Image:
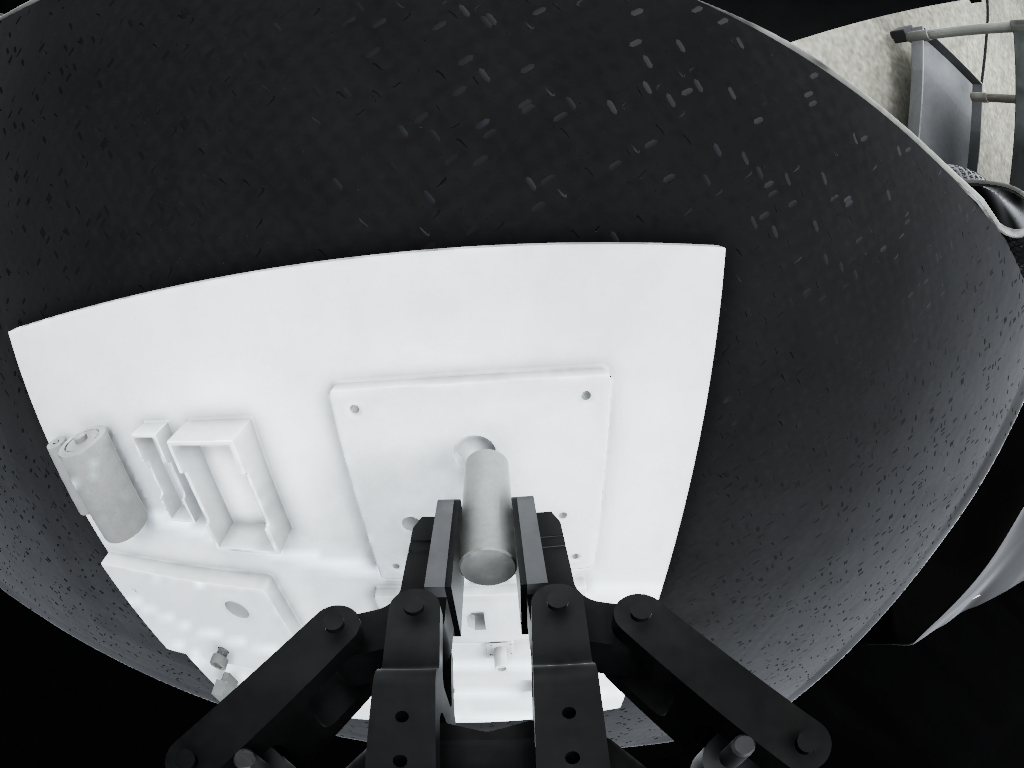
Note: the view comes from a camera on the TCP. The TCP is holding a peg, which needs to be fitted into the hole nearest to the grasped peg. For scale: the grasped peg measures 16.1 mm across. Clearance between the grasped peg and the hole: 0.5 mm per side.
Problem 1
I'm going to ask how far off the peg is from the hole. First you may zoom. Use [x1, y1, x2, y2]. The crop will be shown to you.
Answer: [370, 410, 600, 640]
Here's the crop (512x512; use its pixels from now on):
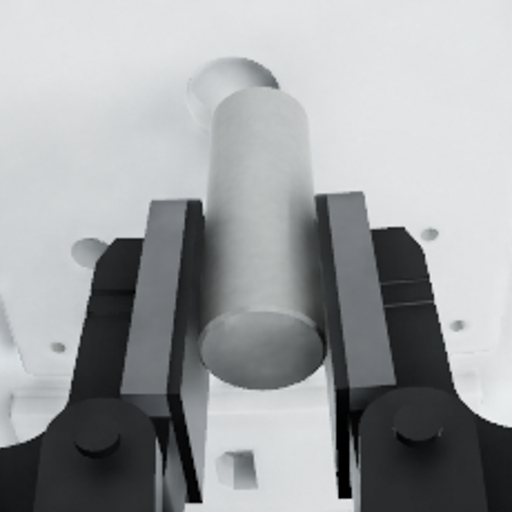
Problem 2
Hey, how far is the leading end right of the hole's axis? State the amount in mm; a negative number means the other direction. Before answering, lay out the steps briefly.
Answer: Leading end at (259, 126), hole at (233, 97)
Gap along the axis ≈ 18.4 mm
Pushed straight in, it lands at (258, 66)
Its miss has a component of 25.4 px right
Scale that way ≈ 5.53 px/mm
Offset = 25.4 / 5.53 = 4.6 mm
=> 4.6
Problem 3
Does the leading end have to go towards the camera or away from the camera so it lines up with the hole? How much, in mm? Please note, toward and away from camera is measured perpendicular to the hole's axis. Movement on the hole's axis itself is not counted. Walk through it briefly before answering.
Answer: Leading end at (259, 126), hole at (233, 97)
Gap along the axis ≈ 18.4 mm
Pushed straight in, it lands at (258, 66)
Its miss has a component of 31.5 px towards the camera
Scale that way ≈ 4.6 px/mm
Offset = 31.5 / 4.6 = 6.8 mm
=> away, 6.8 mm
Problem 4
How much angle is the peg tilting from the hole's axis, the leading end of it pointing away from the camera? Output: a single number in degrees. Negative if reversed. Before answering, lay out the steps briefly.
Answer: If it were straight, the peg would be seen about 36° from end-on
It's seen about 35° from end-on
Its rear end leans 36 - 35 = 1° towards the camera, so its leading end points away from the camera
=> 1
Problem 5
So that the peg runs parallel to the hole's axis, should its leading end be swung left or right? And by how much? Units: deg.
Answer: left, 1°
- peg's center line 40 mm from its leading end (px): (261, 299)
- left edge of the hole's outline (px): (185, 97)
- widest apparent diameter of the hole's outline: 94 px
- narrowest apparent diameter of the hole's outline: 77 px
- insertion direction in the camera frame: [-0.06, -0.43, 0.90]
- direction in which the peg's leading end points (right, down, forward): [-0.05, -0.41, 0.91]
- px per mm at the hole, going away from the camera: 4.5
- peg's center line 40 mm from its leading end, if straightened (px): (265, 302)
